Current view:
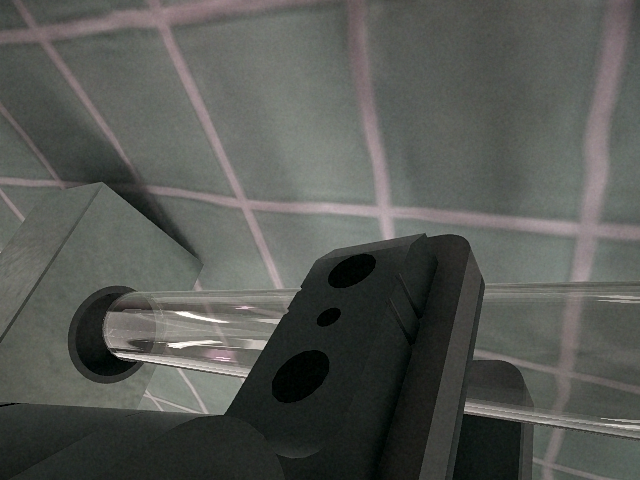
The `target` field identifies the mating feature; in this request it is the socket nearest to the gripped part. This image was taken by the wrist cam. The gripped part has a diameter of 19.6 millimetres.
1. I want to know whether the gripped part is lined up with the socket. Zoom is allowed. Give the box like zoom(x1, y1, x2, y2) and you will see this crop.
zoom(0, 160, 320, 480)
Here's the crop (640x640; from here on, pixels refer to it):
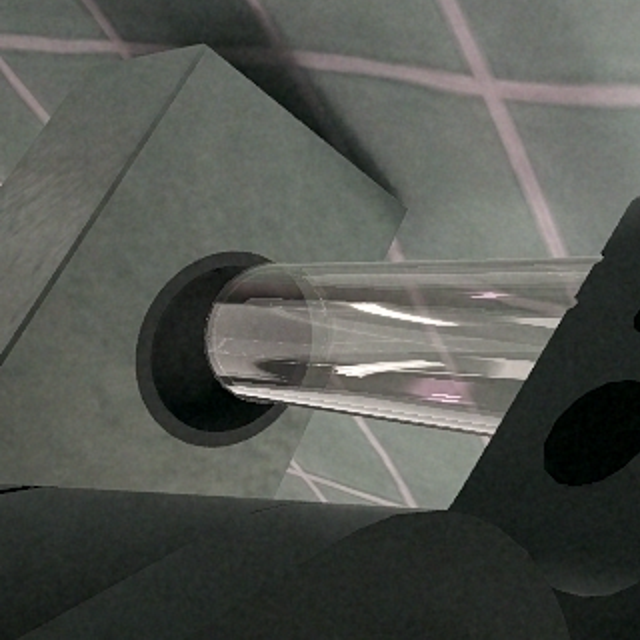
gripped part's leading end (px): (270, 331)
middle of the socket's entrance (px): (231, 347)
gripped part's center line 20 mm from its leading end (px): (350, 336)
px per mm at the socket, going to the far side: 6.4
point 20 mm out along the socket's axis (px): (324, 356)
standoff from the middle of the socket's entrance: 2.7 mm
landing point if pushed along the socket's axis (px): (259, 330)
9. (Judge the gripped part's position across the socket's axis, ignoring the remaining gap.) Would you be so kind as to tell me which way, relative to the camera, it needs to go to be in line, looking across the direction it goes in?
Toward the camera
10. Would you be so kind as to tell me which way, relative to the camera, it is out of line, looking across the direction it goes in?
Away from the camera
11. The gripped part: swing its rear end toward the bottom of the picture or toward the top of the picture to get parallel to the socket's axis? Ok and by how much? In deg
0°
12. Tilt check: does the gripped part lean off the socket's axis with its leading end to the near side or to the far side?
far side
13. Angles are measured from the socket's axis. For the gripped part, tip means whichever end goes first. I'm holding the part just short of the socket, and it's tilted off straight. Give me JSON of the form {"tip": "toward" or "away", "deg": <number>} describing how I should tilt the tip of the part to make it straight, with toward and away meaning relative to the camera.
{"tip": "toward", "deg": 7}
